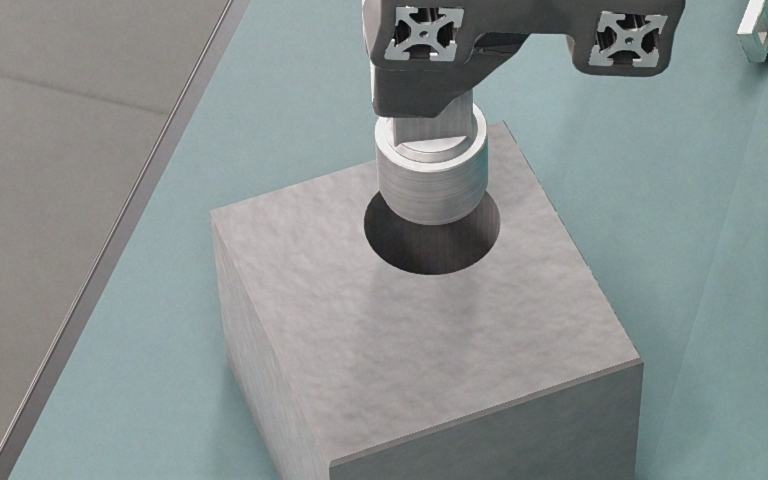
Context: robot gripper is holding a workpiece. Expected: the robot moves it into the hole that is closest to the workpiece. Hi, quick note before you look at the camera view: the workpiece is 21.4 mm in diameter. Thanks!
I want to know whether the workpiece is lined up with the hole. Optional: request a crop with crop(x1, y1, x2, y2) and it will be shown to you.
crop(260, 70, 500, 310)
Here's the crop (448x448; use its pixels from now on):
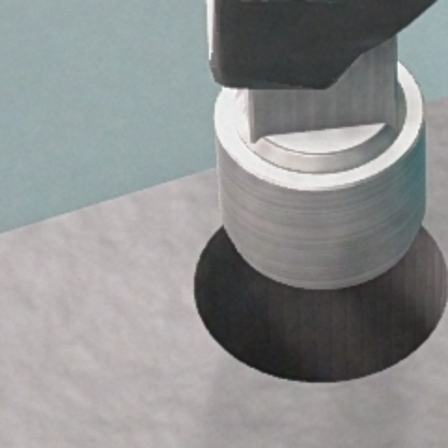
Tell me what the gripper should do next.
It's lined up and straight, so slide it straight in.
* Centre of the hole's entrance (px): (321, 284)
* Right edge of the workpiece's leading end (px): (421, 217)
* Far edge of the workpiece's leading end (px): (322, 148)
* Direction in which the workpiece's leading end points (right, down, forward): [0.04, 0.65, 0.76]
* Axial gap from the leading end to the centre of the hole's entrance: 10.5 mm
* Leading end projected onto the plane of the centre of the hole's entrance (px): (324, 286)
